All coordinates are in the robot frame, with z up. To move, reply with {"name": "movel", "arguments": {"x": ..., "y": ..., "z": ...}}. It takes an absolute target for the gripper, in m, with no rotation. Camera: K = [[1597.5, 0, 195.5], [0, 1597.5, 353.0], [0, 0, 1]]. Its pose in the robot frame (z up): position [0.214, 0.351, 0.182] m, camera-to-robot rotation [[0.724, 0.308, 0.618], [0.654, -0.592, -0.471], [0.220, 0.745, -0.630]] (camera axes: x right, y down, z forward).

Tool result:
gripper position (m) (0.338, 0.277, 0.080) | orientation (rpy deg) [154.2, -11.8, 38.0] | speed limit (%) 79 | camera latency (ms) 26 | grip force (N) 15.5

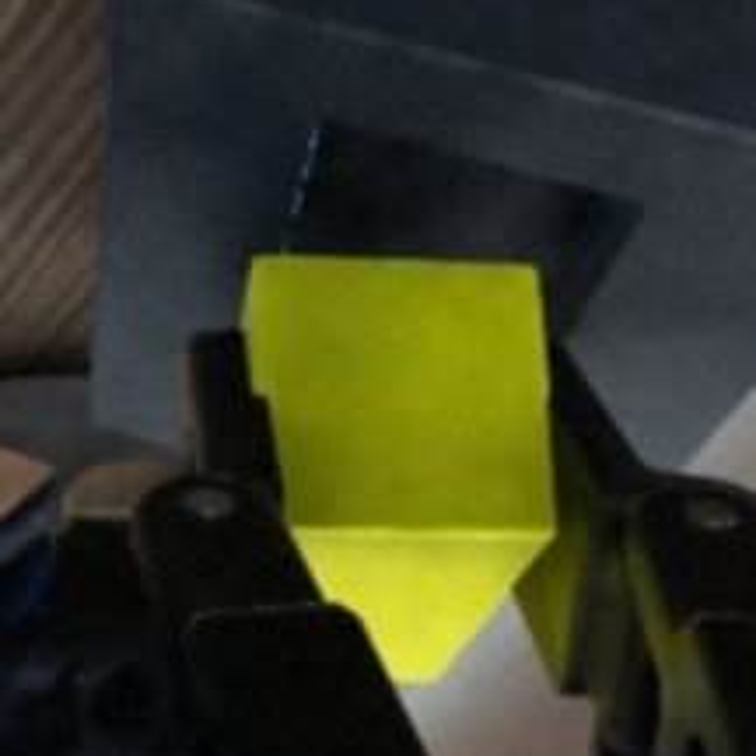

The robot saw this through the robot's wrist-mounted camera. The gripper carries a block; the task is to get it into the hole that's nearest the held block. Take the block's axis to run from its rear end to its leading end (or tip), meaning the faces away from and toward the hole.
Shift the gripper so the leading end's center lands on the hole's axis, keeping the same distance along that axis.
{"name": "movel", "arguments": {"x": 0.342, "y": 0.281, "z": 0.083}}
